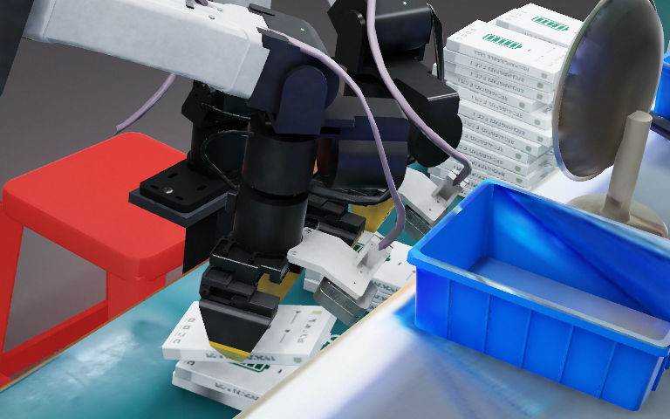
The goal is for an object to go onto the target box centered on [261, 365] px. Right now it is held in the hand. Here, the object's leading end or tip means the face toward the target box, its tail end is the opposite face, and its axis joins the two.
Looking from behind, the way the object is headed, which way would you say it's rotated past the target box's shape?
Counterclockwise.
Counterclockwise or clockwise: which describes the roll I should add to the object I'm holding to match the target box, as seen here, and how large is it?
Clockwise, 6°.
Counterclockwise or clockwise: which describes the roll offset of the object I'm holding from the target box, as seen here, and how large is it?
Counterclockwise, 6°.
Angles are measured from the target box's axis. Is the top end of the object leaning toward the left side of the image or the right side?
Left side
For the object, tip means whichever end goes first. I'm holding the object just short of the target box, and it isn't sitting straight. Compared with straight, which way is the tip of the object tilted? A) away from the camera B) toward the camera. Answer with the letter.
B
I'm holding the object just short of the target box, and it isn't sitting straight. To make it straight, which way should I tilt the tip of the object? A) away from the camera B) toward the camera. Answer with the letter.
A
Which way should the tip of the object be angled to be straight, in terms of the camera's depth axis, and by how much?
Away from the camera, 4°
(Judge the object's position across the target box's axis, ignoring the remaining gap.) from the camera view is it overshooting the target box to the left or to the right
to the left
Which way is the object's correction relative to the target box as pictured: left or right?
Right
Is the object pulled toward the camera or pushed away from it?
pulled
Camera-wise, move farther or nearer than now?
Farther
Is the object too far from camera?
No
